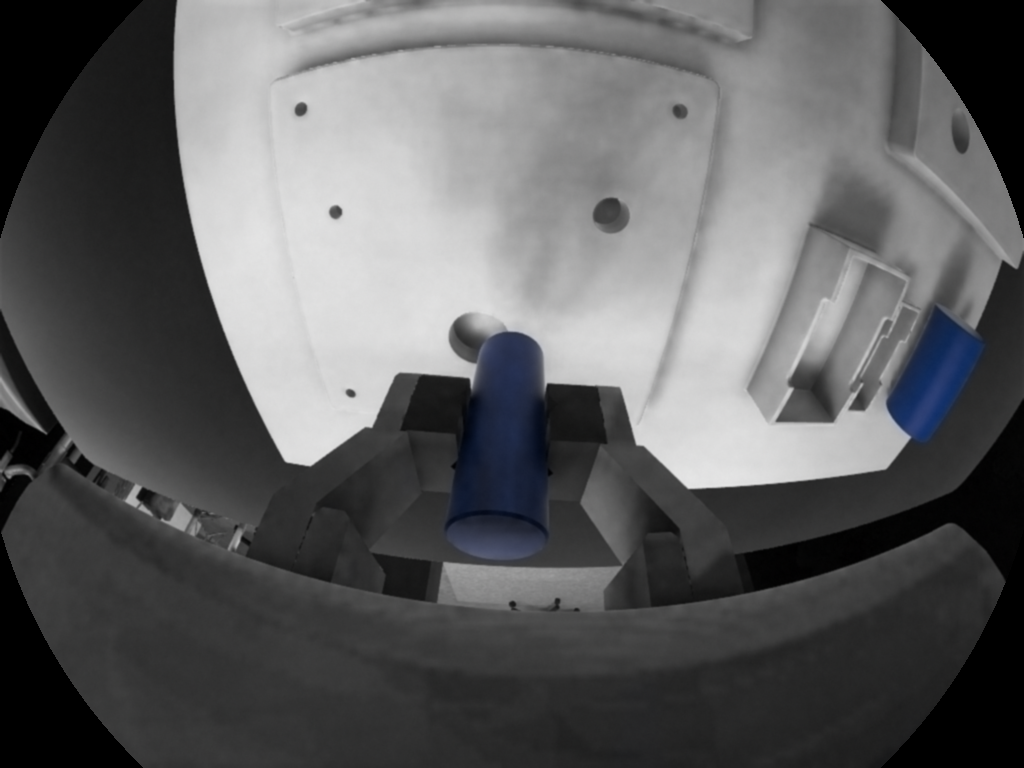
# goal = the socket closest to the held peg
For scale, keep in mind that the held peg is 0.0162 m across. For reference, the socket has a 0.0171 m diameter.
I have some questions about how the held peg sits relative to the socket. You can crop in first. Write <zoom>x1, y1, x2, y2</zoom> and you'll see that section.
<zoom>350, 280, 720, 650</zoom>
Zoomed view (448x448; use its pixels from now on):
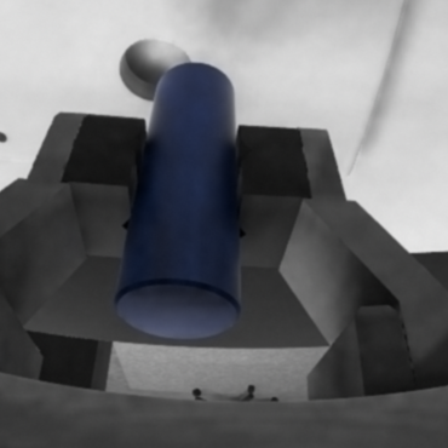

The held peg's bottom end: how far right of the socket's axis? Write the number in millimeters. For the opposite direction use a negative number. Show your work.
Leading end at (195,95), socket at (156,71)
Gap along the axis ≈ 12.8 mm
Pushed straight in, it lands at (197,63)
Its miss has a component of 40.0 px right
Scale that way ≈ 4.32 px/mm
Offset = 40.0 / 4.32 = 9.3 mm
So: +9.3

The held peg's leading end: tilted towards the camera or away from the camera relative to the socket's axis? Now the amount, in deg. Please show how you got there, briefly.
If it were straight, the held peg would be seen about 35° from end-on
It's seen about 34° from end-on
Its rear end leans 35 - 34 = 1° towards the camera, so its leading end points away from the camera
So: Away, 1 degree

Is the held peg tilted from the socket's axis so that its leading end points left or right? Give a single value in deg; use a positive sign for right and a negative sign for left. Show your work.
Leading end at (195,95)
30 mm back along its center line: (185,205)
If it were straight, that would be at (187,205)
The difference has a component of 2.1 px left
At about 6.47 px/mm, that's 2.1 / 6.47 = 0.3 mm
Its rear end leans asin(0.3 / 30) = 1° that way, so its leading end points right
So: +1

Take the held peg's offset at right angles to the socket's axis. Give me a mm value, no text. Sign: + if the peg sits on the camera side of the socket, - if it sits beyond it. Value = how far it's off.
3.6

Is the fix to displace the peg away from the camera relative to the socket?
Yes
